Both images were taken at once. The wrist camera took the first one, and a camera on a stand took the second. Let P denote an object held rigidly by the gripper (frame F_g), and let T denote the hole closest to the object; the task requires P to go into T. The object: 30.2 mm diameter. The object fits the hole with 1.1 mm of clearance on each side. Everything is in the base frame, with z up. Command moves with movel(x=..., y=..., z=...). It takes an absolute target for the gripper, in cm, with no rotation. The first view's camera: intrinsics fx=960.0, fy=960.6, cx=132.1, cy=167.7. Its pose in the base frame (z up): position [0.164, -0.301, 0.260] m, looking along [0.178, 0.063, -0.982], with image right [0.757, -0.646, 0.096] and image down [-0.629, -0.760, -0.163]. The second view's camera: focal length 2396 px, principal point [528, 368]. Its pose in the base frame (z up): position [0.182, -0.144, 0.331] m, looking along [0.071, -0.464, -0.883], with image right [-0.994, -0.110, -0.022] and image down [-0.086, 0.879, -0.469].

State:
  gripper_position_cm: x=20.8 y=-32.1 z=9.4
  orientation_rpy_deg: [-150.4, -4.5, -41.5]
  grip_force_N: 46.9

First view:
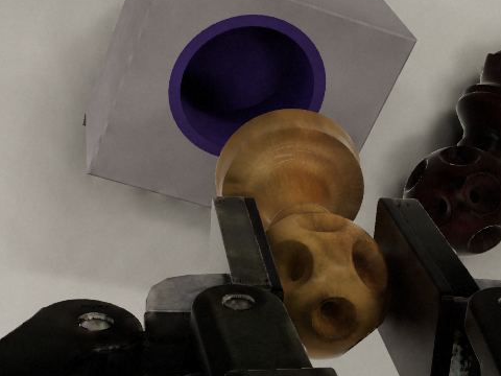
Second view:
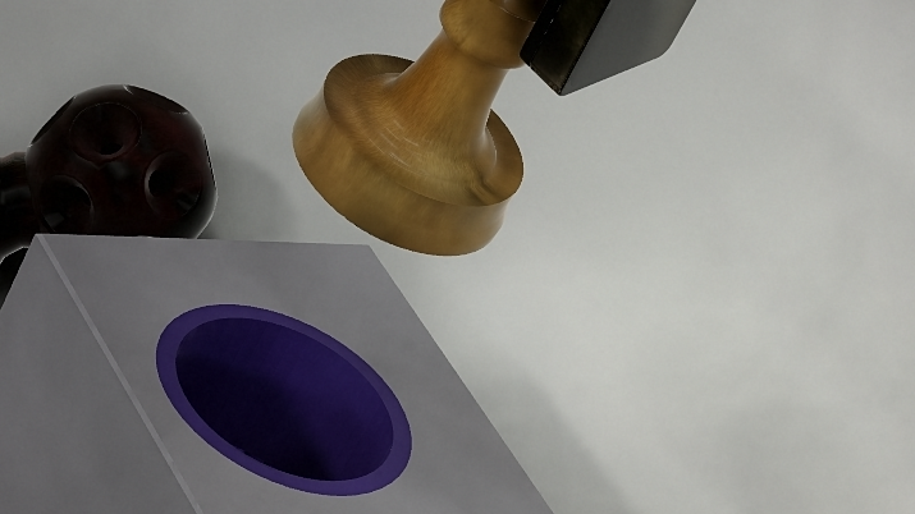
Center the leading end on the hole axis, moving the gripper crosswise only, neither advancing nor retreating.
movel(x=20.7, y=-31.7, z=9.6)
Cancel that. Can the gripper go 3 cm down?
movel(x=20.8, y=-32.1, z=6.4)
